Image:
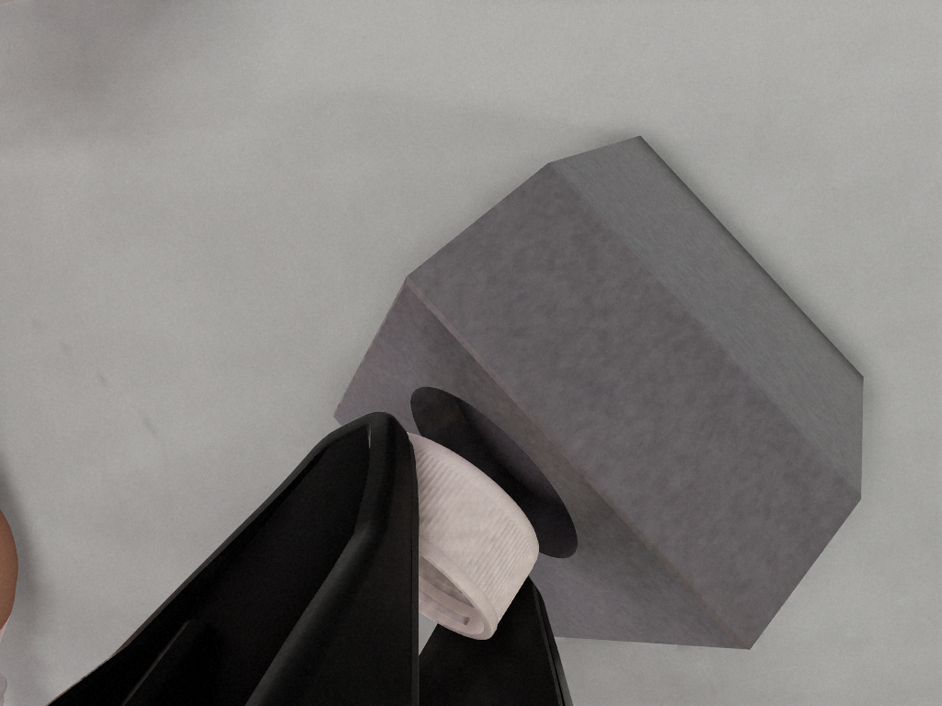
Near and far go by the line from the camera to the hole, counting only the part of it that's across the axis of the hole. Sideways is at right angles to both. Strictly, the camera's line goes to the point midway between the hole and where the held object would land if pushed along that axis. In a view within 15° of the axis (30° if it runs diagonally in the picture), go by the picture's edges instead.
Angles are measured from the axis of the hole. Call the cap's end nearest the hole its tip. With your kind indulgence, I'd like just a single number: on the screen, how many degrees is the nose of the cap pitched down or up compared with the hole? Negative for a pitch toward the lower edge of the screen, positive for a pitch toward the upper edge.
+8.9°
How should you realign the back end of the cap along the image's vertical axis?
Tilt it up
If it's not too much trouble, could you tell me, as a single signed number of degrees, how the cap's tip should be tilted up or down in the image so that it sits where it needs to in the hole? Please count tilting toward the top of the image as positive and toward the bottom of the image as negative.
-8.9°
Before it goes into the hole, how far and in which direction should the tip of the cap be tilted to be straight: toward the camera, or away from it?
3.4° toward the camera
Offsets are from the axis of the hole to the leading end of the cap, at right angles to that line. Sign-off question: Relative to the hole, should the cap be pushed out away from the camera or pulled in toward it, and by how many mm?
Out away from the camera, 1.1 mm
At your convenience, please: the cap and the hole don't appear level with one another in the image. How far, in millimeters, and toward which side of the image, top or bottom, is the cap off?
Toward the top, 1.2 mm
